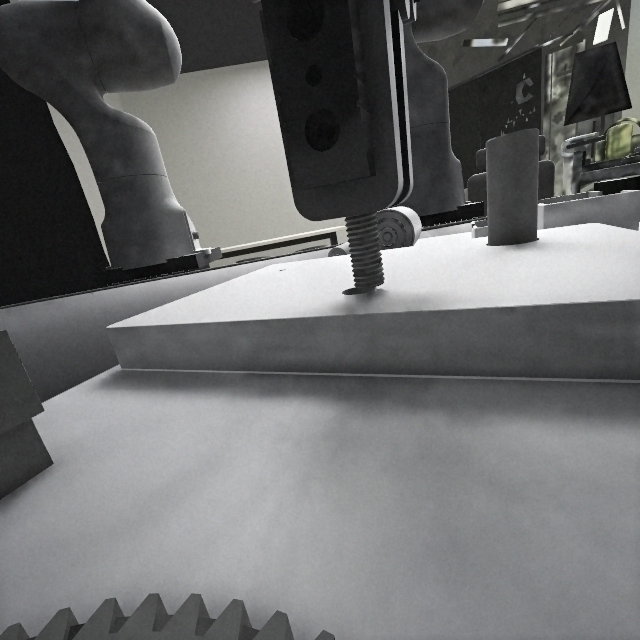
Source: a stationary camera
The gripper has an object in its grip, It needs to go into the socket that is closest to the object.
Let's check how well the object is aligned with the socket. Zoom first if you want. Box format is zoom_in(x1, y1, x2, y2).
zoom_in(300, 210, 410, 320)
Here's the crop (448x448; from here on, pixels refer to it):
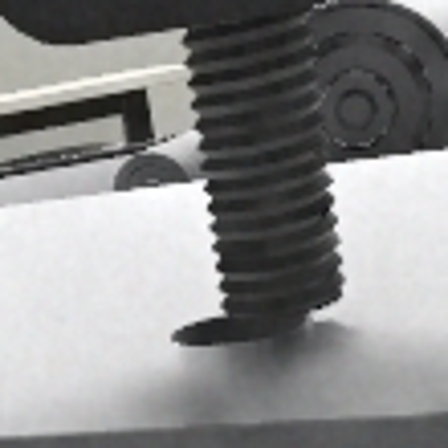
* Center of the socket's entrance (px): [237, 325]
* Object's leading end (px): [283, 301]
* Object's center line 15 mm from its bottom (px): [250, 58]
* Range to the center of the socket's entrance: 8.9 cm
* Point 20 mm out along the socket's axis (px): [193, 11]
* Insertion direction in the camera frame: [0.17, 0.94, 0.29]
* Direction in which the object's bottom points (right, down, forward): [0.18, 0.92, 0.36]
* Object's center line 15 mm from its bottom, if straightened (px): [251, 57]
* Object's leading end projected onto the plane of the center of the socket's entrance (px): [286, 329]
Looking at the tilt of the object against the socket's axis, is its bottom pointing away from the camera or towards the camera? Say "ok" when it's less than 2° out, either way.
Away
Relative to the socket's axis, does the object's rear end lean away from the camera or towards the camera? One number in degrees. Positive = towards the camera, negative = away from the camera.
+4
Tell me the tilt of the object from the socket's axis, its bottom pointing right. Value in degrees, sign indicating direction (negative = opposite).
0
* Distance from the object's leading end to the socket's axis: 4.4 mm
